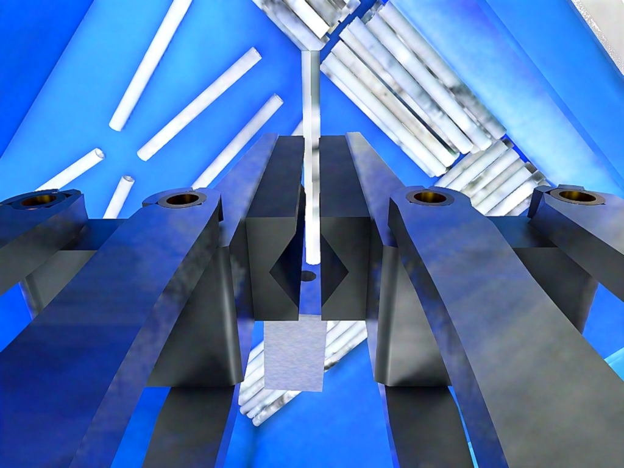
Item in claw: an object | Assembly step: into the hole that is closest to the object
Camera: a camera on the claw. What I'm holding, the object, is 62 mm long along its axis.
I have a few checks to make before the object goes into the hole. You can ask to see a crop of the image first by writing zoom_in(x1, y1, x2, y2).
zoom_in(250, 180, 380, 310)
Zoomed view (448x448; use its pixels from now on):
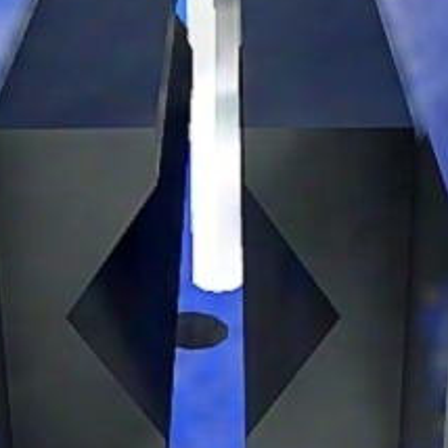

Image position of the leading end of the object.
(219, 278)

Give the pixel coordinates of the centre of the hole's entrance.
(191, 330)

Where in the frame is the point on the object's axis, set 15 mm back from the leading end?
(216, 131)

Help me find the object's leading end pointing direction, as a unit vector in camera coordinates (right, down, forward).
[0.02, 0.90, 0.43]

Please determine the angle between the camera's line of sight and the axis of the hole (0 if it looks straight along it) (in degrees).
58

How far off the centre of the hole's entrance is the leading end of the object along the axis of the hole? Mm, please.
7.3 mm

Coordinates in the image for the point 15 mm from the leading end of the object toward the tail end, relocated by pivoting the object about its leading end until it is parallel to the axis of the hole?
(226, 132)

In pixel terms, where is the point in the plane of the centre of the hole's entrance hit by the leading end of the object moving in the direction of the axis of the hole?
(215, 344)

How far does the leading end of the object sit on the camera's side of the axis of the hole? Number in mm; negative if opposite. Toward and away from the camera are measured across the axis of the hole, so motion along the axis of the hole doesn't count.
2.3

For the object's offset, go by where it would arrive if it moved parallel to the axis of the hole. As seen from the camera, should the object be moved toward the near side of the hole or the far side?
far

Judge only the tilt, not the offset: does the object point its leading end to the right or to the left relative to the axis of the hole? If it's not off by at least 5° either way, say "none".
none

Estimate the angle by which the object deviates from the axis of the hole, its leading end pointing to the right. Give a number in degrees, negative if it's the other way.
3
